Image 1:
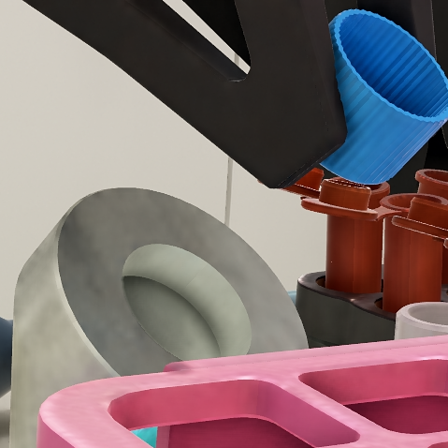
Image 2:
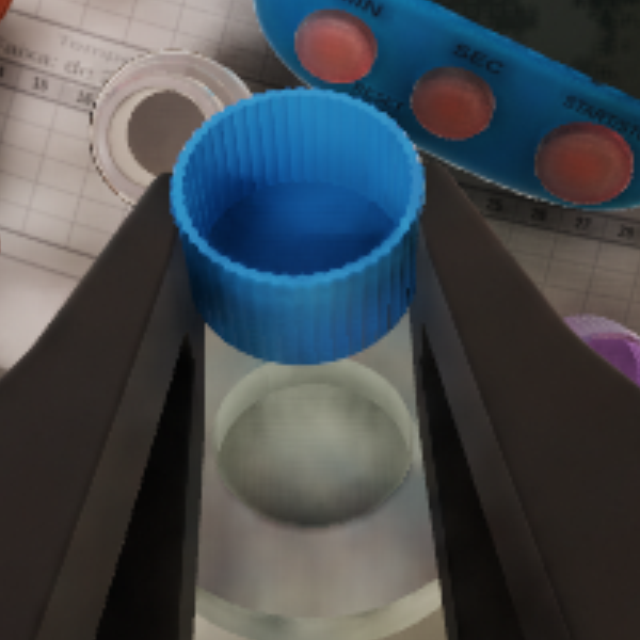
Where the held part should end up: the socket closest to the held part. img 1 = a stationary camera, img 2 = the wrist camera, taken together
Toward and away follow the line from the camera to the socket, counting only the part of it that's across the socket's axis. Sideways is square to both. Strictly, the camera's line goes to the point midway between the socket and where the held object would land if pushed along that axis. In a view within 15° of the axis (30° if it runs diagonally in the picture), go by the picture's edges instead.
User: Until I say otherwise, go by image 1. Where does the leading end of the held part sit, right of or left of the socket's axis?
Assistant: left
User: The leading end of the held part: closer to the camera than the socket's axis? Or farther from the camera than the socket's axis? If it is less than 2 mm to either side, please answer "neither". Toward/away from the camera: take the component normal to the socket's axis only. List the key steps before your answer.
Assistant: Image 1: leading end at (334, 130), socket at (187, 305)
Image 2: leading end at (303, 271), socket at (312, 437)
Let g be the gap along the axis, d the offset away from image 1's camera, and s the offset to the right in image 1
s ≈ -1.5 mm
In image 1 it looks 32.6 mm out along the axis: 0.79 g + 0.61 d = 32.6
In image 2 it looks -0.2 mm across the axis (right is positive): -0.92 d - 0.4 s = -0.2
Solving: g = 40.6 mm, d = 0.9 mm
Answer: neither
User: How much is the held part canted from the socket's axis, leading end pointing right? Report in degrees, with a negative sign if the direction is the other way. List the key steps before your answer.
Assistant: Leading end at (334, 130)
10 mm back along its center line: (376, 84)
If it were straight, that would be at (376, 85)
The difference has a component of 0.0 px left
At about 7.13 px/mm, that's 0.0 / 7.13 = 0.0 mm
Its tail end leans asin(0.0 / 10) = 0° that way
Answer: 0
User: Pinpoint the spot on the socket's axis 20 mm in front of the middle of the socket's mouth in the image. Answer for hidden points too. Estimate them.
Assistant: (259, 227)
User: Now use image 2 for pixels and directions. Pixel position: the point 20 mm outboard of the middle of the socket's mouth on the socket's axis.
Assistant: (309, 360)
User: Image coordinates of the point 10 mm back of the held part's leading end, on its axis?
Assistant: (299, 209)
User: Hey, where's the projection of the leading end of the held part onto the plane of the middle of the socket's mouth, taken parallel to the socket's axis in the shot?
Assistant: (311, 450)
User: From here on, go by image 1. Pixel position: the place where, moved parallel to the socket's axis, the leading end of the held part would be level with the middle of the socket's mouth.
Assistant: (182, 296)
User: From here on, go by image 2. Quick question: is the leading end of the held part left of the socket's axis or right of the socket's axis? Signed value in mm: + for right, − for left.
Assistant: -0.2
